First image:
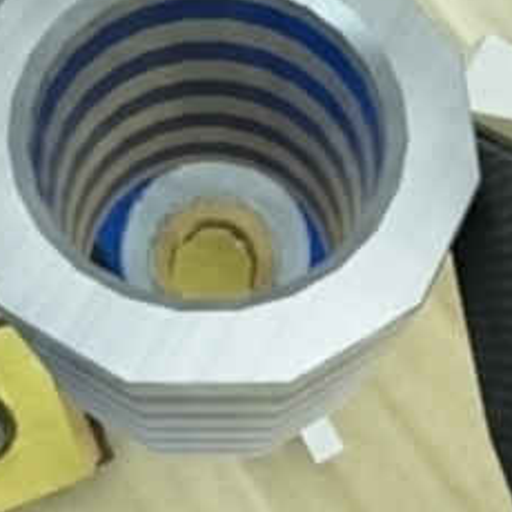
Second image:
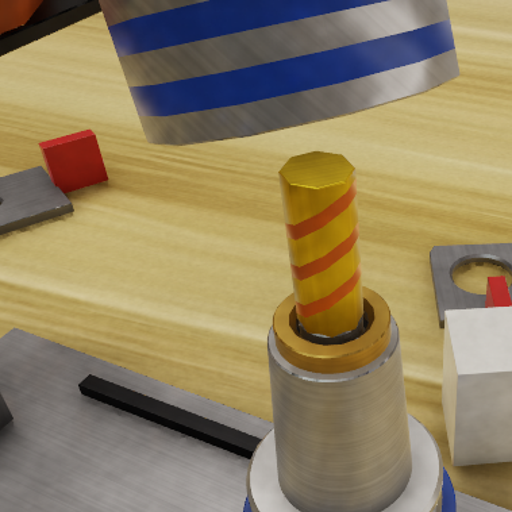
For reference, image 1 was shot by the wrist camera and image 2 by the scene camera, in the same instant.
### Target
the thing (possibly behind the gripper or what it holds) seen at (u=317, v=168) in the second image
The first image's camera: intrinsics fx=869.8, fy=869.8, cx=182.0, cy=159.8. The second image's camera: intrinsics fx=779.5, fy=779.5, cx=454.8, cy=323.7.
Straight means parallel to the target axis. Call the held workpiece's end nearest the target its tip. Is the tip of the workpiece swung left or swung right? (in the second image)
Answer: It's swung right.
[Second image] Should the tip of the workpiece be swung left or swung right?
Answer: It should be swung left.
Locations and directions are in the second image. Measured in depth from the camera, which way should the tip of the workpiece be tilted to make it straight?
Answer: Away from the camera
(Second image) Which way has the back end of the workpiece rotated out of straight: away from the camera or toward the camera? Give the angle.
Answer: Away from the camera, 20°
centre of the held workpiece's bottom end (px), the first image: [207, 274]
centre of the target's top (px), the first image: [212, 272]
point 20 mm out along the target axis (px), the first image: [210, 282]
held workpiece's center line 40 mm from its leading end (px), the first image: [206, 138]
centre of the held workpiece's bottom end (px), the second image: [307, 105]
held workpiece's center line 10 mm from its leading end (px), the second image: [289, 36]
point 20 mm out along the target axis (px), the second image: [306, 46]
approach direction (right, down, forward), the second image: [-0.03, 0.75, 0.66]
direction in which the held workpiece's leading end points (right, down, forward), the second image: [0.19, 0.90, 0.39]
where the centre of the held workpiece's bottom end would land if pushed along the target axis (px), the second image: [313, 168]
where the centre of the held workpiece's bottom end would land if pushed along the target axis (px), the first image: [208, 269]
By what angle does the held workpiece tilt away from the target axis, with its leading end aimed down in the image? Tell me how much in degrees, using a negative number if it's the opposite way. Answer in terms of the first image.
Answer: 22
